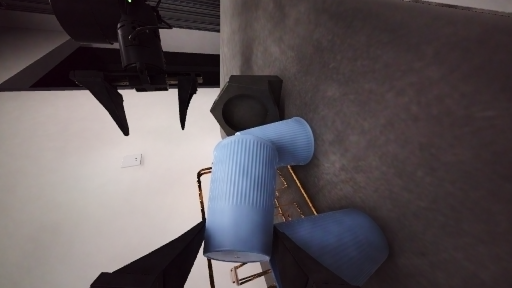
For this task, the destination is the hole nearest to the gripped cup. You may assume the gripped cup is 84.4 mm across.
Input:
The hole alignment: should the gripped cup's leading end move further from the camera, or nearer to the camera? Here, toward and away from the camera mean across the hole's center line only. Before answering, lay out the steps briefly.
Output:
Leading end at (245, 157), hole at (245, 115)
Gap along the axis ≈ 110.0 mm
Pushed straight in, it lands at (250, 112)
Its miss has a component of 3.6 px nearer to the camera
Scale that way ≈ 0.47 px/mm
Offset = 3.6 / 0.47 = 7.7 mm
=> further
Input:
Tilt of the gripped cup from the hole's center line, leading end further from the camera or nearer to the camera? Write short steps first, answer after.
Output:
Leading end at (245, 157)
50 mm back along its center line: (242, 193)
If it were straight, that would be at (242, 192)
The difference has a component of 1.0 px further from the camera
At about 0.48 px/mm, that's 1.0 / 0.48 = 2.1 mm
Its back end leans asin(2.1 / 50) = 2° that way, so its leading end points nearer to the camera
=> nearer
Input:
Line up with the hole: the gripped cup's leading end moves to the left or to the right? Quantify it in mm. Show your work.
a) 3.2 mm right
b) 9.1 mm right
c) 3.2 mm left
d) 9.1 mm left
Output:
Leading end at (245, 157), hole at (245, 115)
Gap along the axis ≈ 110.0 mm
Pushed straight in, it lands at (250, 112)
Its miss has a component of 5.0 px to the right
Scale that way ≈ 0.55 px/mm
Offset = 5.0 / 0.55 = 9.1 mm
=> d
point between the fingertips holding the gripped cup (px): (240, 223)
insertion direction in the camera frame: [0.03, -0.68, 0.73]
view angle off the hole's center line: 33 deg
